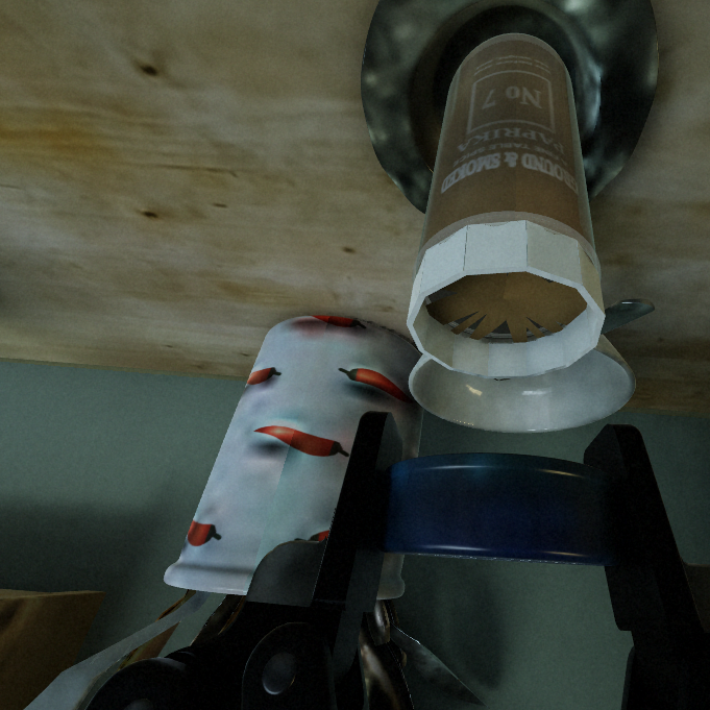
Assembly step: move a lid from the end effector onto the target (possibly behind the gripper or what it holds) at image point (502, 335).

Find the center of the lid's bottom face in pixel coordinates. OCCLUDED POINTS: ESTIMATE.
(494, 481)
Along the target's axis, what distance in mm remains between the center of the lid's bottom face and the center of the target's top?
30.5 mm
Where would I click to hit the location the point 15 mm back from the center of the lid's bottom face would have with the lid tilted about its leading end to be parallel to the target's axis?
(493, 553)
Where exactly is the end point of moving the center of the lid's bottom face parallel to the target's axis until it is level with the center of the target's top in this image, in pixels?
(497, 369)
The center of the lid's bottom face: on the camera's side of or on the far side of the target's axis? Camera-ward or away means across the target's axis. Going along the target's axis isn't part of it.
Far side
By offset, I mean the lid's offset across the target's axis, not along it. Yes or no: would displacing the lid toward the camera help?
Yes
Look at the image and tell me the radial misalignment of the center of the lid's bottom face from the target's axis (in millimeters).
16.8 mm
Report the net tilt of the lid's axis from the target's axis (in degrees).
1 degree
